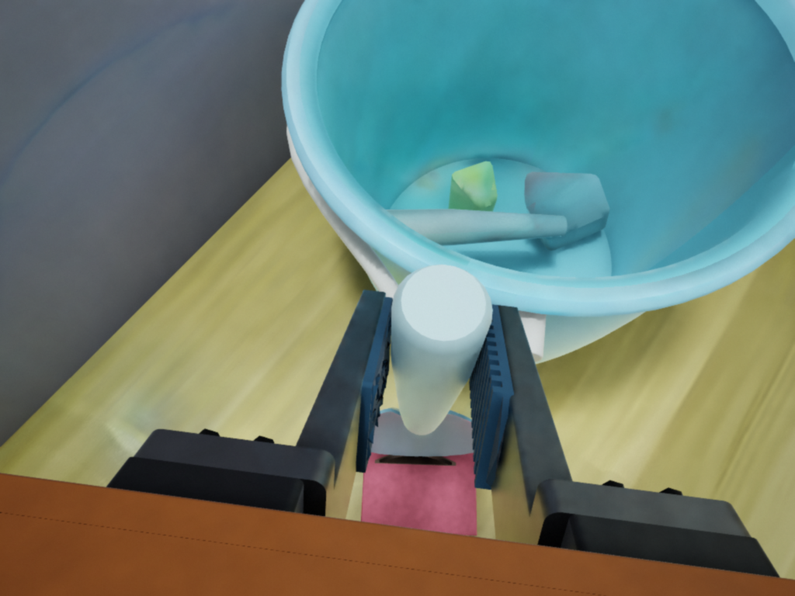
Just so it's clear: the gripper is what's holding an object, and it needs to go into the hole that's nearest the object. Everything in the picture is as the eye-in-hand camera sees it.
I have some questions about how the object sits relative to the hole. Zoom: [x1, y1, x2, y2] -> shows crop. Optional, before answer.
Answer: [320, 360, 460, 500]
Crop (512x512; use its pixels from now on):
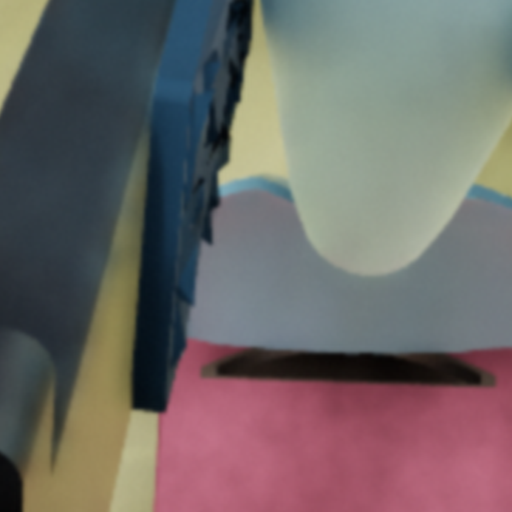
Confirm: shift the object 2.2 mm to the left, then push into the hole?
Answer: Not yet. That move goes the wrong way. Tilt the object's top 5 degrees toward the bottom of the picture, pivoting on its lower end. Shift the object 2.2 mm to the right. Then guide it straight in.
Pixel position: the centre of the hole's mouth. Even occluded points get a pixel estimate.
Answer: [348, 358]
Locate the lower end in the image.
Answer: [335, 347]
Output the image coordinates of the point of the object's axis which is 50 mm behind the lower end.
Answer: [347, 270]
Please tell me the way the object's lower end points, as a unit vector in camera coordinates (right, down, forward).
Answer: [-0.01, 0.45, 0.90]
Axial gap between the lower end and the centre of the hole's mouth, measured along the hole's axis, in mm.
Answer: Hard to tell from nearly end-on: about 0 to 21 mm. A side view would settle it.
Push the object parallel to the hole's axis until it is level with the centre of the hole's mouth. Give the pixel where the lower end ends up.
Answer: [334, 355]
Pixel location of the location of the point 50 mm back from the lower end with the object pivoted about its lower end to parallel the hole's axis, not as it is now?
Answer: [339, 302]
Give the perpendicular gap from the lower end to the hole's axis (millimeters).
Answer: 2.2 mm
